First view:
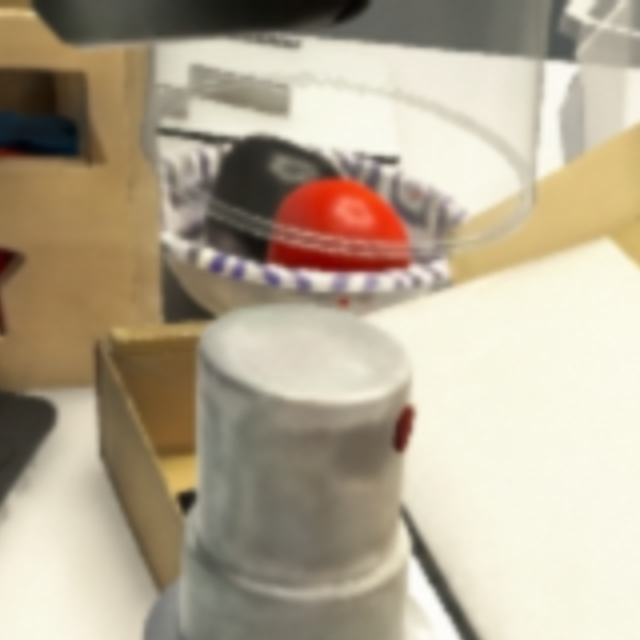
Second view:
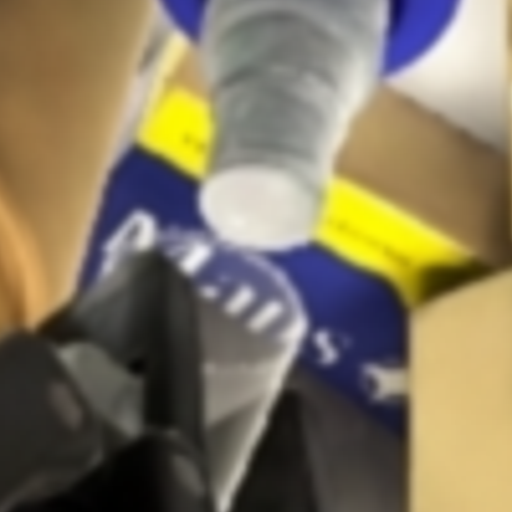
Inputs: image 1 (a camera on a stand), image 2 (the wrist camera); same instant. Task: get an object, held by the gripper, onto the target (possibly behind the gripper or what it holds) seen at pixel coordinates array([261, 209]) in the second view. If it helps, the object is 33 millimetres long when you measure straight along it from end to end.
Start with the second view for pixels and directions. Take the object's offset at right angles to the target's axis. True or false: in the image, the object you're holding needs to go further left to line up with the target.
False
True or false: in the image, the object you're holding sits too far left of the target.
True
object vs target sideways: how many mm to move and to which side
5.2 mm, right
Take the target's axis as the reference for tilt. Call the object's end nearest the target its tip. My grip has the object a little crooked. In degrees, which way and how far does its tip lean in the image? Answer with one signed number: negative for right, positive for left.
-5°
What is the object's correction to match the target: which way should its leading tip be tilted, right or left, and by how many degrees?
Left, 5 degrees
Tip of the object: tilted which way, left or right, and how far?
5° to the right
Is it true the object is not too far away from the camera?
No
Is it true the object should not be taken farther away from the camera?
Yes
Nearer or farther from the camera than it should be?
farther
